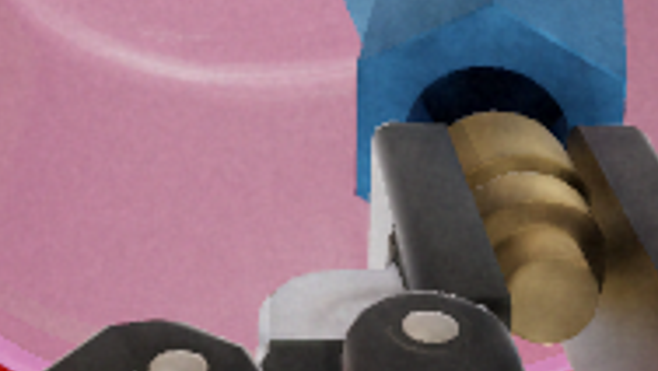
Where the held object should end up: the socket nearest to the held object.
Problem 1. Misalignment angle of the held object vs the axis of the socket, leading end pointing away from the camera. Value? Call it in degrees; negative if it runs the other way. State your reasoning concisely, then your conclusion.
Leading end at [490, 183]
20 mm back along its center line: [538, 277]
If it were straight, that would be at [478, 294]
The difference has a component of 20.1 px closer to the camera
At about 9.78 px/mm, that's 20.1 / 9.78 = 2.1 mm
Its rear end leans asin(2.1 / 20) = 6° that way, so its leading end points farther from the camera
Answer: +6

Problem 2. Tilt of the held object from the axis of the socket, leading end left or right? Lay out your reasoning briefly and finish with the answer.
Leading end at [490, 183]
20 mm back along its center line: [538, 277]
If it were straight, that would be at [478, 294]
The difference has a component of 57.3 px right
At about 11.8 px/mm, that's 57.3 / 11.8 = 4.9 mm
Its rear end leans asin(4.9 / 20) = 14° that way, so its leading end points left
Answer: Left

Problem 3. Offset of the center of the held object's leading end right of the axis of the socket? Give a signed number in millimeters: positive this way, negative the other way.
+0.8

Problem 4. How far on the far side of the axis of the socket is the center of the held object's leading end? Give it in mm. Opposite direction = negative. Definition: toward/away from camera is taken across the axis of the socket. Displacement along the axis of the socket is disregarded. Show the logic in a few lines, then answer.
Leading end at [490, 183], socket at [486, 142]
Gap along the axis ≈ 4.6 mm
Pushed straight in, it lands at [492, 161]
Its miss has a component of 18.2 px farther from the camera
Scale that way ≈ 8.84 px/mm
Offset = 18.2 / 8.84 = 2.1 mm
Answer: +2.1
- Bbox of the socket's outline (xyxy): [404, 66, 570, 214]
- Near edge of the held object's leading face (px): [496, 109]
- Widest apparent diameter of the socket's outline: 168 px
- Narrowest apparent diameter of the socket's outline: 148 px
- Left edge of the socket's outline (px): [402, 131]
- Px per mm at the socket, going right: 10.3
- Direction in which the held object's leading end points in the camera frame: [-0.01, -0.31, 0.95]
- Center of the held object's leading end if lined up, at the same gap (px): [483, 163]
